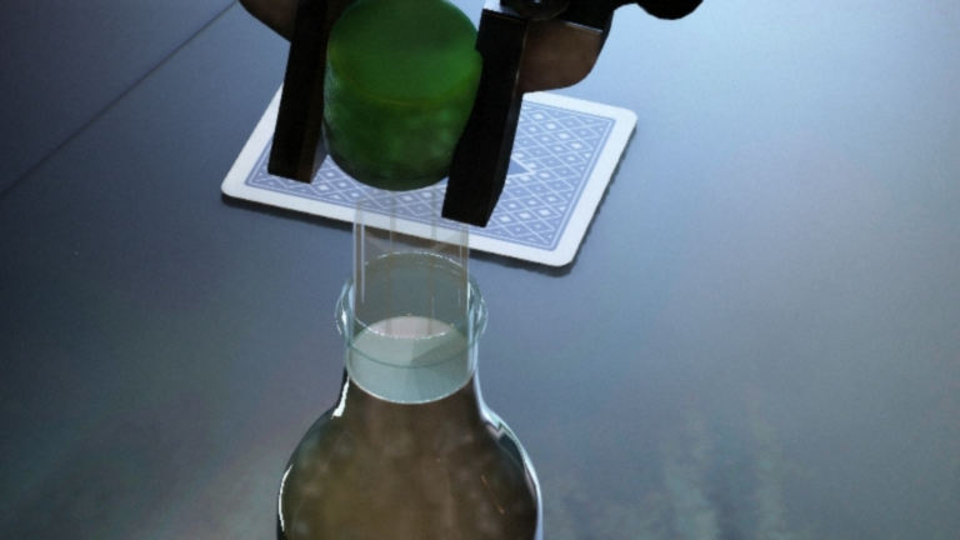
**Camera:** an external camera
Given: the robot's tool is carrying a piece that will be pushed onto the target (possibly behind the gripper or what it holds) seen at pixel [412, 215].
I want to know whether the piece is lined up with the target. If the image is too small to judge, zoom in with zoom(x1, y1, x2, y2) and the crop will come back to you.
zoom(240, 0, 630, 390)
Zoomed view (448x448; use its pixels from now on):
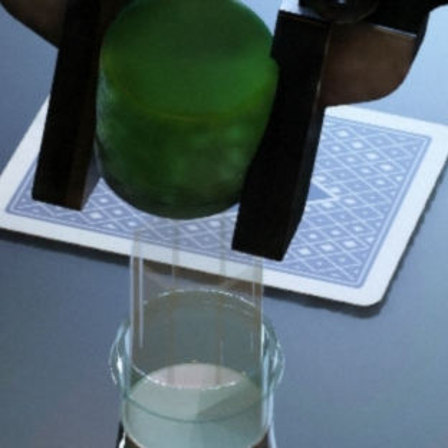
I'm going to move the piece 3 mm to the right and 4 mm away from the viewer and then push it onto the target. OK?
No. That move goes the wrong way. Tilt the piece's top 4.1° to the left and 15.1° away from the viewer, pivoting on its bottom. Move the piece 3 mm to the right and 4 mm toward the viewer. Then slide it straight on.
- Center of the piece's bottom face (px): (179, 150)
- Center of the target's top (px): (197, 247)
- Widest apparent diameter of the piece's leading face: 173 px
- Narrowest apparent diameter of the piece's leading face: 138 px
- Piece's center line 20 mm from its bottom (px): (189, 65)
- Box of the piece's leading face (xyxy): [93, 81, 265, 221]
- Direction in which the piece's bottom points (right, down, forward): [-0.09, 0.56, 0.82]
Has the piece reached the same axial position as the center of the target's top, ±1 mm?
No
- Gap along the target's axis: 15 mm
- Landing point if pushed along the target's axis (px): (179, 229)
